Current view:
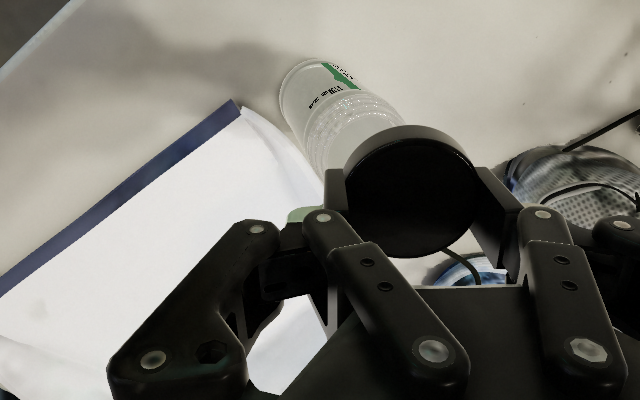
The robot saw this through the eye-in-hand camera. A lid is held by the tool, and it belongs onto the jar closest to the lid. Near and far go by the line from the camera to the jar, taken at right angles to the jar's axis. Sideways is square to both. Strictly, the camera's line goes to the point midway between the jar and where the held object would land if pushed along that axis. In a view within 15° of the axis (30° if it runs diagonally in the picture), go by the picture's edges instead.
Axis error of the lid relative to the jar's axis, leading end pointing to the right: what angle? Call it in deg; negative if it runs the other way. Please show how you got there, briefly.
Leading end at (405, 186)
10 mm back along its center line: (409, 200)
If it were straight, that would be at (416, 199)
The difference has a component of 6.3 px to the left
At about 2.82 px/mm, that's 6.3 / 2.82 = 2.2 mm
Its tail end leans asin(2.2 / 10) = 13° that way, so its leading end points to the right
=> +13
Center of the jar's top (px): (368, 158)
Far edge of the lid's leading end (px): (440, 229)
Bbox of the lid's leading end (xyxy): [339, 124, 472, 240]
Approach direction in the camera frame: [-0.24, -0.47, 0.85]
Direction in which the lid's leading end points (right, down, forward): [0.03, -0.51, 0.86]
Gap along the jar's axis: 31.7 mm
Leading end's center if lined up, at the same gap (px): (396, 190)
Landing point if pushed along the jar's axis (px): (376, 154)
